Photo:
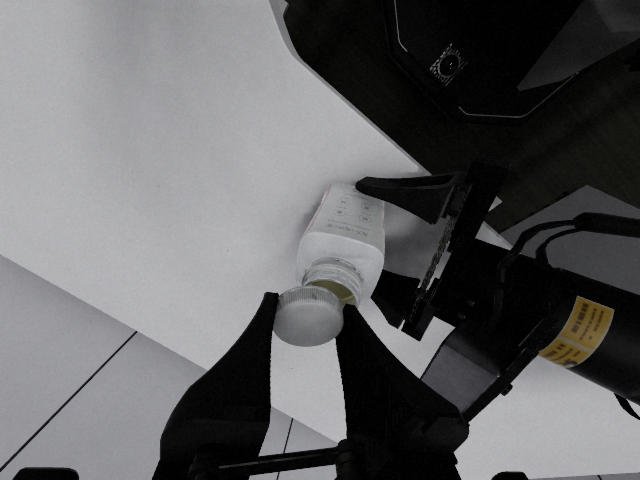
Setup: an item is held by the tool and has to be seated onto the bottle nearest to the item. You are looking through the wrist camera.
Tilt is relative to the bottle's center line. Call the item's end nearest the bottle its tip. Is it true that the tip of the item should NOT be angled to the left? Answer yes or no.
yes

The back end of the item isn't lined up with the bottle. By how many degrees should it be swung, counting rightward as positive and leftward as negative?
-15°

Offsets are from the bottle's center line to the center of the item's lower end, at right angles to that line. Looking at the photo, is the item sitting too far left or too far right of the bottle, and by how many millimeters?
Too far left, 10.5 mm

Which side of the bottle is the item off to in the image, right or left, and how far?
Left, 10.5 mm

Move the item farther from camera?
No

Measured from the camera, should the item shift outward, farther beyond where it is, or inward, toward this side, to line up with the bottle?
Inward

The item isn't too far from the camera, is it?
Yes, it is.
